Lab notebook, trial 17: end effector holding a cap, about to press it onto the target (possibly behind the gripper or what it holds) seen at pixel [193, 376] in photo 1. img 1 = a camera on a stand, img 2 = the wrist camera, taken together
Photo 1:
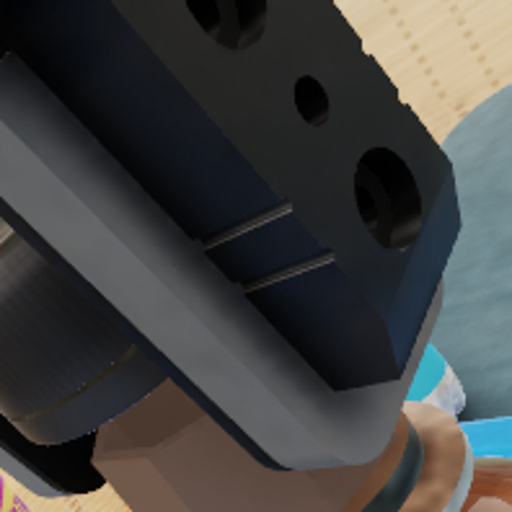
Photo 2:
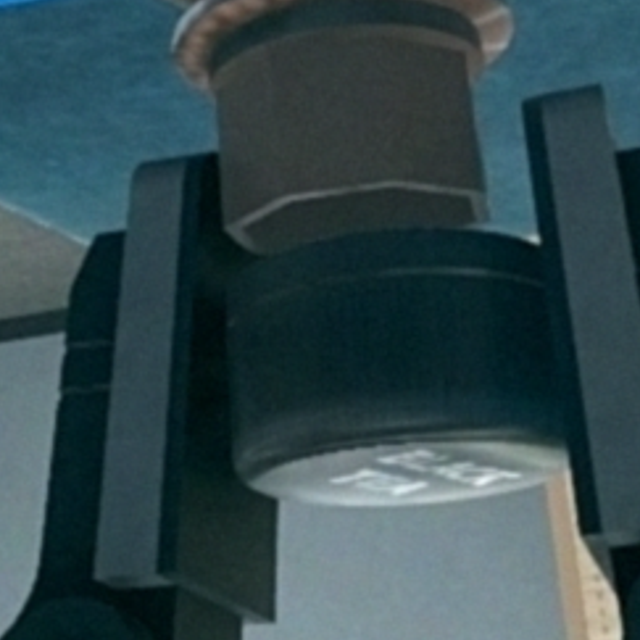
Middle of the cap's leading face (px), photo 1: (142, 326)
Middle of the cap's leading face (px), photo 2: (396, 289)
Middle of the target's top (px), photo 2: (361, 224)
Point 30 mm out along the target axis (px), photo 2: (397, 575)
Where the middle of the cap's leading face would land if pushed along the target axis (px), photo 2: (389, 221)
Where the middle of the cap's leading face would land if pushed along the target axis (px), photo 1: (180, 376)

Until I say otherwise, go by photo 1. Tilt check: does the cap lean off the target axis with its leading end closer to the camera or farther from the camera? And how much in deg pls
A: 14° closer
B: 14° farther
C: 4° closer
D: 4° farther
D

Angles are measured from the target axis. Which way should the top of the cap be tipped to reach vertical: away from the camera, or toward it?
away

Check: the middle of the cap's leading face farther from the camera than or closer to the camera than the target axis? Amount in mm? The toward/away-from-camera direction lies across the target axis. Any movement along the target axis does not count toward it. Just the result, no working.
Farther, 2.3 mm

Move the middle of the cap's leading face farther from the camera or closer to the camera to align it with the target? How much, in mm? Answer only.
Closer, 2.3 mm

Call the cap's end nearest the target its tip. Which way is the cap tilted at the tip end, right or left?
Right

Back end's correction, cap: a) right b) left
a

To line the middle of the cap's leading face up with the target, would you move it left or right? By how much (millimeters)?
Right, 1.0 mm

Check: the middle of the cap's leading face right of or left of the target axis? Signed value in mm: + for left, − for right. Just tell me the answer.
+1.0

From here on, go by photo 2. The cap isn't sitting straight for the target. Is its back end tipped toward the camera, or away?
Toward
